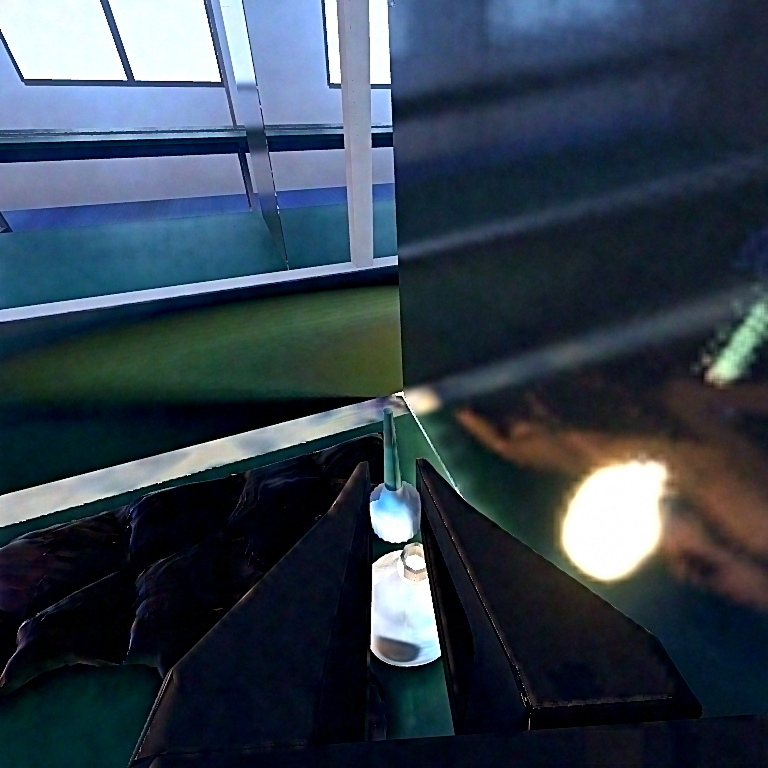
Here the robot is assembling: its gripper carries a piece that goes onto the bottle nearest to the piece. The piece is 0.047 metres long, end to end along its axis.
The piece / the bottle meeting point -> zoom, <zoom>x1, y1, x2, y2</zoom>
<zoom>280, 390, 540, 650</zoom>
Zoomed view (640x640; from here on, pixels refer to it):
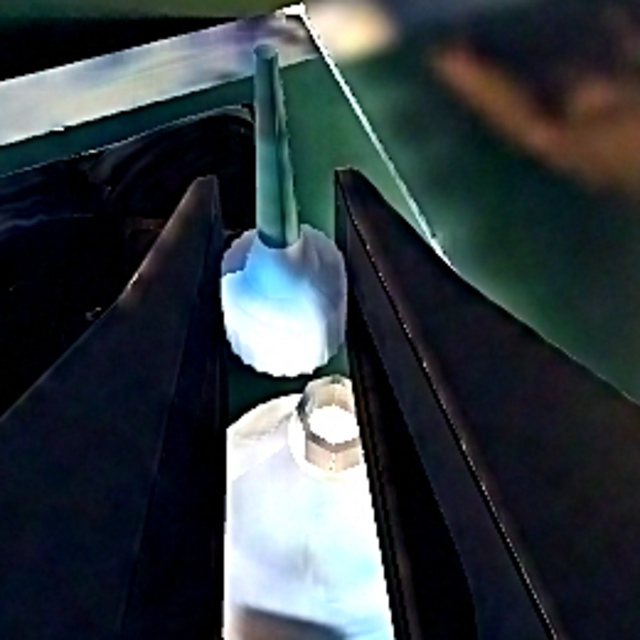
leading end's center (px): [285, 317]
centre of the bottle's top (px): [335, 412]
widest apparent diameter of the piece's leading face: 126 px
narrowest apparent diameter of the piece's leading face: 115 px
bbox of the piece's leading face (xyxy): [223, 263, 348, 378]
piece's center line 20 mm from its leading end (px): [278, 221]
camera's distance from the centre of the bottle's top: 15.3 cm
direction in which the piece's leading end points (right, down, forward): [0.06, 0.79, 0.61]
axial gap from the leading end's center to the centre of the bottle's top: 34.4 mm
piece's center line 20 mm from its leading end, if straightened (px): [290, 225]
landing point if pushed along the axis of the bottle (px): [280, 435]
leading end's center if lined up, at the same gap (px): [351, 292]
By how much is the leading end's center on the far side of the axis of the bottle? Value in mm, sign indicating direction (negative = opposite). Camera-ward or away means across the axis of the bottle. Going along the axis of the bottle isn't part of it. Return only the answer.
-4.7
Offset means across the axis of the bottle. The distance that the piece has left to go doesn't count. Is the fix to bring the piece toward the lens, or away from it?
Away from the lens, 4.7 mm.
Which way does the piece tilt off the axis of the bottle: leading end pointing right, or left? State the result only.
right
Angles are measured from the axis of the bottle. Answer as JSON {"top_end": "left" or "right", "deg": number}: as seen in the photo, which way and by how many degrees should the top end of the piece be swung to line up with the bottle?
{"top_end": "right", "deg": 4}
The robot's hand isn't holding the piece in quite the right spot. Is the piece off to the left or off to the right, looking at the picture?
It's off to the left.
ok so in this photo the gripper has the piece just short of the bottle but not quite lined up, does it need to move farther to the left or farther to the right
farther to the right
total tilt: 4°
